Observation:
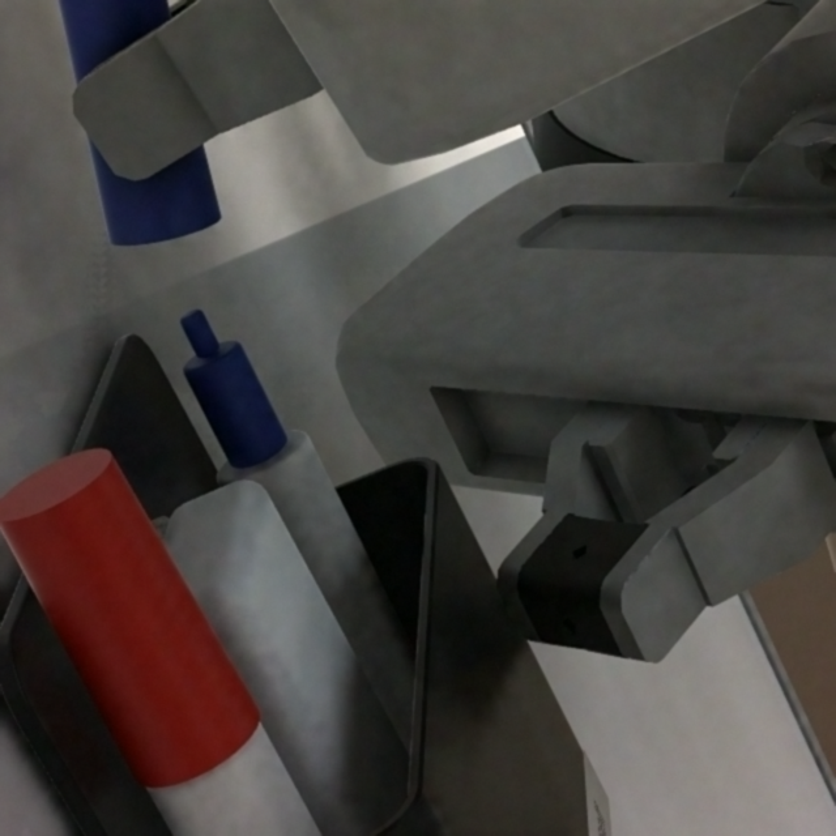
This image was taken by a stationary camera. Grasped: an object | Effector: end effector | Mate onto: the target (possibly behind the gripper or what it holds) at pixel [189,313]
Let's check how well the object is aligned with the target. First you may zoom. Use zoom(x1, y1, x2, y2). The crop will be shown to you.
zoom(0, 140, 250, 390)
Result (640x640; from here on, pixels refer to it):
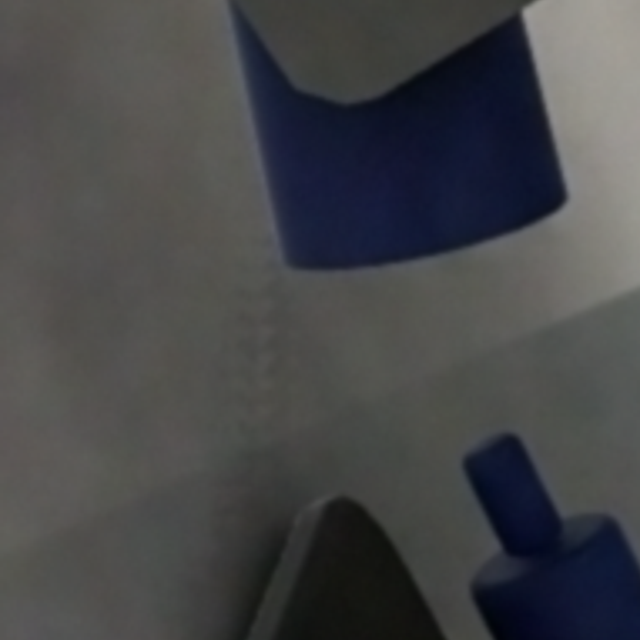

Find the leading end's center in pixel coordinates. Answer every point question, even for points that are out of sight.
(424, 227)

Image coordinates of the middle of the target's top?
(485, 442)

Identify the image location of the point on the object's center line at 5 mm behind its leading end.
(407, 152)

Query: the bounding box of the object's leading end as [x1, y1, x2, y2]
[281, 185, 568, 270]

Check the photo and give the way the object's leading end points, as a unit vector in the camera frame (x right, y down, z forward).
[0.19, 0.94, 0.29]

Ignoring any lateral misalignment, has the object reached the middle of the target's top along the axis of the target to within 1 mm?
No

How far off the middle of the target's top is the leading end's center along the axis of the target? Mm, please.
15.4 mm

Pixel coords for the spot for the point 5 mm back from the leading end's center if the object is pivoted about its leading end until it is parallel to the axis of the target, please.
(388, 159)

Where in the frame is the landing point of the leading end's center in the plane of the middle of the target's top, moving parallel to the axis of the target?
(532, 431)

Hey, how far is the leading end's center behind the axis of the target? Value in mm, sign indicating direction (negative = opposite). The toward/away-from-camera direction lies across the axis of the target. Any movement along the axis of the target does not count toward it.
-3.1

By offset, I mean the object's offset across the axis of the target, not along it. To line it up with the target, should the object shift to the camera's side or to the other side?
the other side

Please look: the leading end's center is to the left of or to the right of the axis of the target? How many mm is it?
Right, 3.1 mm

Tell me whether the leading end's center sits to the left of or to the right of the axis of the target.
Right

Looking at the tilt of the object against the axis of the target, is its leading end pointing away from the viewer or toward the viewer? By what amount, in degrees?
Toward, 1°

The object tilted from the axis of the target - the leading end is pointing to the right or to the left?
Left

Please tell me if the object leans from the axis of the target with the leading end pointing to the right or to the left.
Left
